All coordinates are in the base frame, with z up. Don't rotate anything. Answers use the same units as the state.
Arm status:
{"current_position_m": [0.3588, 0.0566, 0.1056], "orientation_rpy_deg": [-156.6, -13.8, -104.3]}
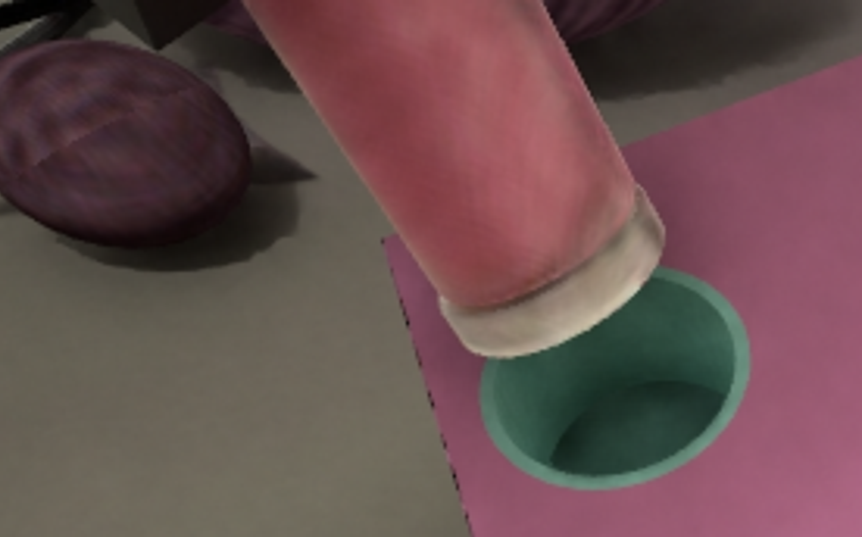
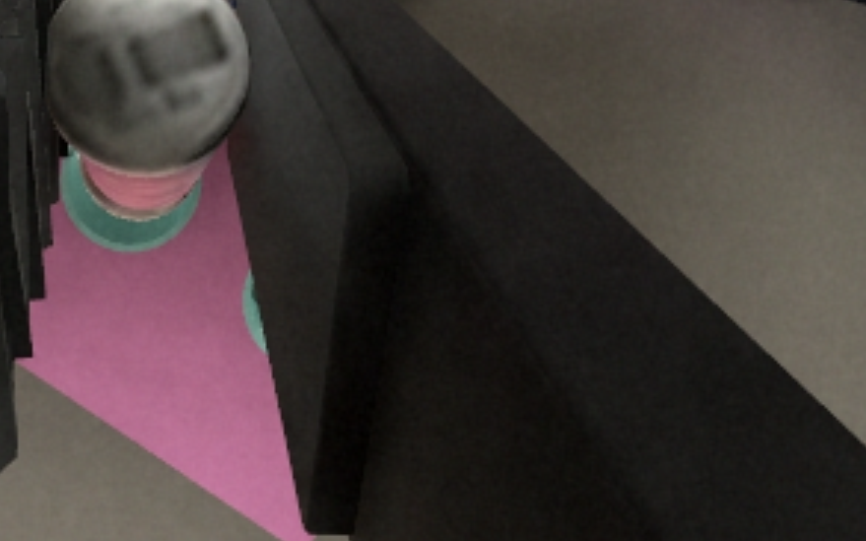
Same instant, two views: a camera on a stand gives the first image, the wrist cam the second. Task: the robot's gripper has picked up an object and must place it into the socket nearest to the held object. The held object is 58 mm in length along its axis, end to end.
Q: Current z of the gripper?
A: 0.1056

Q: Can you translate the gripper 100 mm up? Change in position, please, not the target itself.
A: [0.0000, 0.0000, 0.1000]
